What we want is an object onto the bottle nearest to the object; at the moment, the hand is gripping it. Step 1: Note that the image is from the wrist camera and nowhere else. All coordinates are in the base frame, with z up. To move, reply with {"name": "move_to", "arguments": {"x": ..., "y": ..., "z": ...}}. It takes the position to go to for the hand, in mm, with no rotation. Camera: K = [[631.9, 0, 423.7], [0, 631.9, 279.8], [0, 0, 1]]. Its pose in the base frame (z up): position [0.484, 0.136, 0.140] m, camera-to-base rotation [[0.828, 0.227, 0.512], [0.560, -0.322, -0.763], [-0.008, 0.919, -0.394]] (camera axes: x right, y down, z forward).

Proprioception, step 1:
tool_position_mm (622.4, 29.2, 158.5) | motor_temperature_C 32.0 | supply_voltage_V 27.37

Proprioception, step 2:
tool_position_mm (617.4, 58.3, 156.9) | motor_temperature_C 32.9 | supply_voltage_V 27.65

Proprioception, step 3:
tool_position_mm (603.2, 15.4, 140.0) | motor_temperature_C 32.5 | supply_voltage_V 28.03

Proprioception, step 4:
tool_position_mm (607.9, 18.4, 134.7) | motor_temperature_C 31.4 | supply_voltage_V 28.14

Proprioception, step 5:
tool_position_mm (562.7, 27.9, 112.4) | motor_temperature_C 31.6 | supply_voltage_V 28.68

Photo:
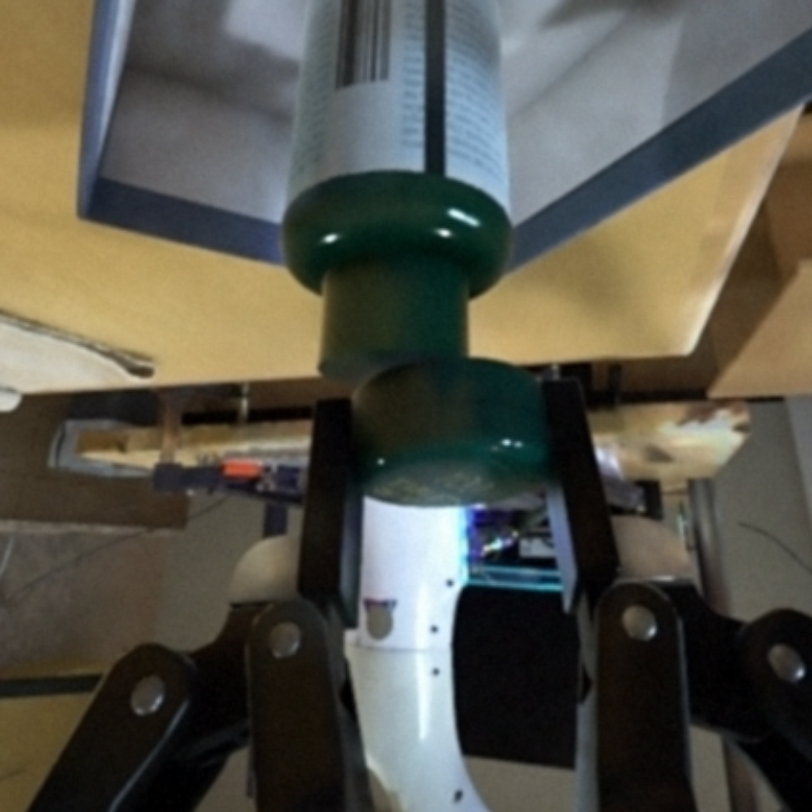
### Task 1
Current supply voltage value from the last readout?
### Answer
28.68 V
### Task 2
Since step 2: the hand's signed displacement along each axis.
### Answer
(-54.7, -30.4, -44.5)
